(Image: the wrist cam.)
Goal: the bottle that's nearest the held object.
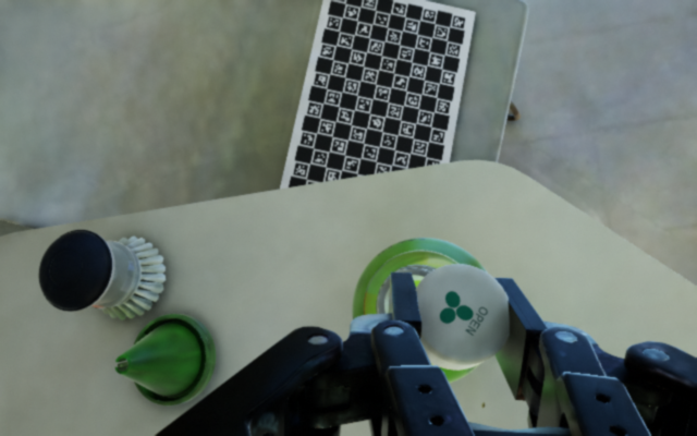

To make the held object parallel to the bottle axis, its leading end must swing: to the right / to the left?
right
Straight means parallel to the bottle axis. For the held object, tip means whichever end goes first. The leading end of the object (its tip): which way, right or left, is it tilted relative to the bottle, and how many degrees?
Left, 10.5°
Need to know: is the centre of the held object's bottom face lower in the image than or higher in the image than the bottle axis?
lower
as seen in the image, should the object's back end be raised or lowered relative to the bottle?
it should be lowered.
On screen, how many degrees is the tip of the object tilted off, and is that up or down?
9.8°, down
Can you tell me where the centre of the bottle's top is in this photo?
[413, 304]
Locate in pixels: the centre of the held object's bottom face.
[451, 322]
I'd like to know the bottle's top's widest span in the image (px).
74
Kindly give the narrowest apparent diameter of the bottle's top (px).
72
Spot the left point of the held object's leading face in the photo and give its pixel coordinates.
[405, 320]
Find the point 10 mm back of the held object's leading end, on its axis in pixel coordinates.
[457, 316]
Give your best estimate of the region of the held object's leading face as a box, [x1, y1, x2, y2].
[405, 277, 498, 370]
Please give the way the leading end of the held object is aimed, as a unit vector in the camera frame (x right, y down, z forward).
[0.02, 0.37, 0.93]
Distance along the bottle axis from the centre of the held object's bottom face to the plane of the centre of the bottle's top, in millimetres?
Hard to tell when looking along the axis: roughly 3 to 22 mm. A look from the side would help.
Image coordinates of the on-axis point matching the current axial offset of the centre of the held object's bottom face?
[412, 303]
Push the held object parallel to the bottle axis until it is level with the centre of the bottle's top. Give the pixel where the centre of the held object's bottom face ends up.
[452, 322]
